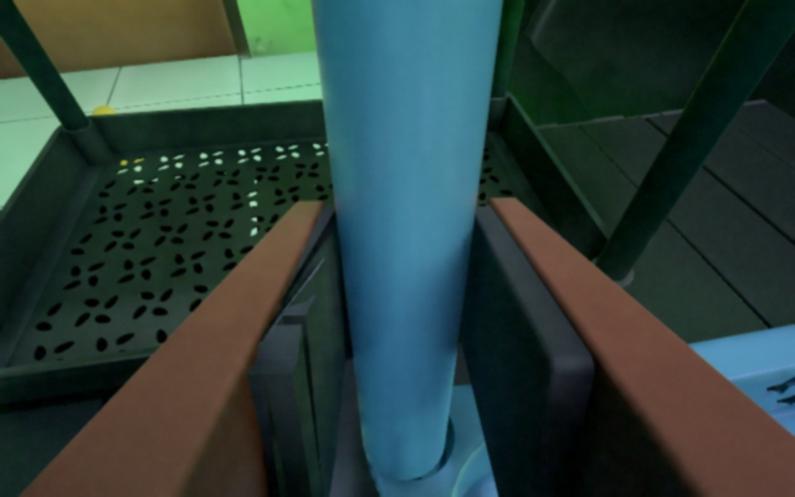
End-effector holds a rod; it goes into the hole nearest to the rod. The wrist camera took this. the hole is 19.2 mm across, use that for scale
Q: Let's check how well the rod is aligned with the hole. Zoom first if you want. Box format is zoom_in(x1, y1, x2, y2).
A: zoom_in(250, 67, 680, 497)
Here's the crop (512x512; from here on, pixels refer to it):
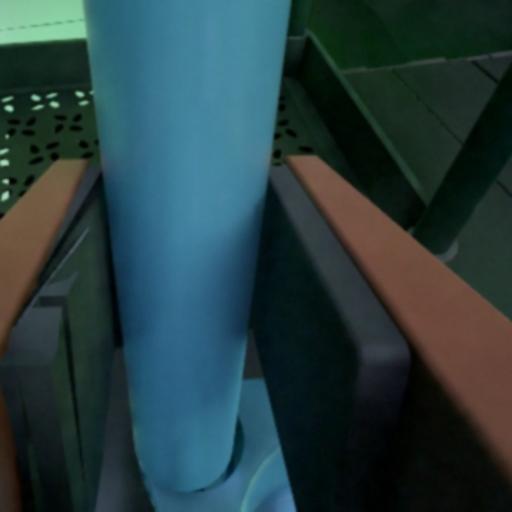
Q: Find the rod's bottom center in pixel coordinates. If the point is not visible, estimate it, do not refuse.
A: (183, 445)
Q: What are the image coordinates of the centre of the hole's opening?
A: (194, 435)
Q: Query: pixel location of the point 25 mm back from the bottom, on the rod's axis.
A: (184, 351)
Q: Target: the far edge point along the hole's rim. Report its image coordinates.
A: (198, 387)
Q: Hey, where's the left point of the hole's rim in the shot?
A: (145, 429)
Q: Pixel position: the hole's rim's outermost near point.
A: (189, 490)
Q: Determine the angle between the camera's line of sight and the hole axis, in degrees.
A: 17
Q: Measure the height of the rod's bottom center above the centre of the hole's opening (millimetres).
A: 7.0
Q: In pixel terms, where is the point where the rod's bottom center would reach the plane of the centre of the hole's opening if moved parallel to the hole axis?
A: (182, 456)
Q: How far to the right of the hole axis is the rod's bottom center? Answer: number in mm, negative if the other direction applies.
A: -1.9
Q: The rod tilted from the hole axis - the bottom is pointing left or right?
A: Right
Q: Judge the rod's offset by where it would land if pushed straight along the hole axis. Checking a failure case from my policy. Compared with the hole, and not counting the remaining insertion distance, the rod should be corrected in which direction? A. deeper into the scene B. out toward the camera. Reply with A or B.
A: A
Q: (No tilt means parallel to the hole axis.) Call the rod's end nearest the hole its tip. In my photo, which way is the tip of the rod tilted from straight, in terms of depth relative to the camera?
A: Toward the camera
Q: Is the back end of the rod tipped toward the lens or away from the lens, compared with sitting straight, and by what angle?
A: Away from the lens, 16°
